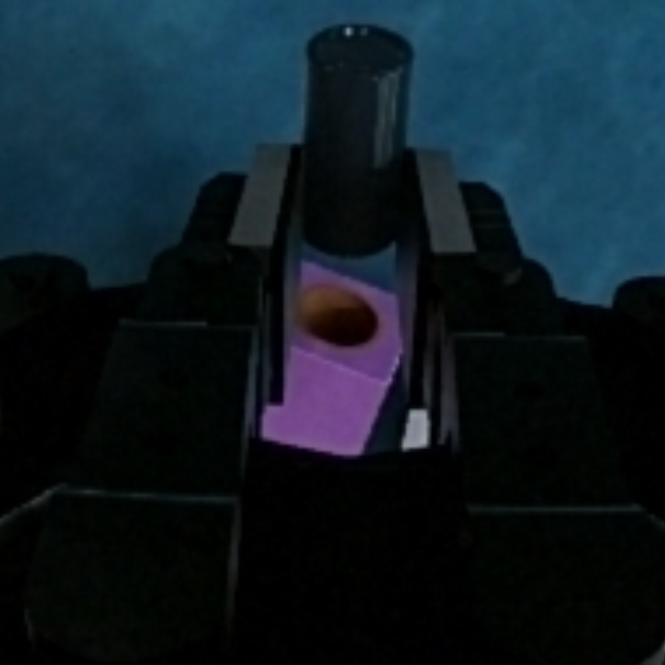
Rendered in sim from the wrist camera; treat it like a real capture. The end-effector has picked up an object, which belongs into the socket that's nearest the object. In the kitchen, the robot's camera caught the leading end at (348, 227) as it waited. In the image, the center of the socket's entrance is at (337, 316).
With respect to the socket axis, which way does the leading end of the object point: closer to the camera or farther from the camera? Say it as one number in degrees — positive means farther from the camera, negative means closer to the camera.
3
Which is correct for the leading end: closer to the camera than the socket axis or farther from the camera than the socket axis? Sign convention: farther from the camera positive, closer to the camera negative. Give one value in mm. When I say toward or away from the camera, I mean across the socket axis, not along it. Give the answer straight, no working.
-21.5
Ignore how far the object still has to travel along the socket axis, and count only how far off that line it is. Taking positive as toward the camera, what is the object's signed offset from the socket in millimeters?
+21.5 mm
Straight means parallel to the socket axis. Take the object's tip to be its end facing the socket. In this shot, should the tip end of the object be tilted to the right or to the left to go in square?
It should be tilted to the left.
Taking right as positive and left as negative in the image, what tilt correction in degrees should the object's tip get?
-11°
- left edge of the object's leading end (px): (299, 218)
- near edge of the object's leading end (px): (338, 258)
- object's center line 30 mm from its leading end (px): (360, 56)
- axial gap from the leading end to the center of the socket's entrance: 36.1 mm
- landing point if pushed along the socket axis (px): (296, 386)
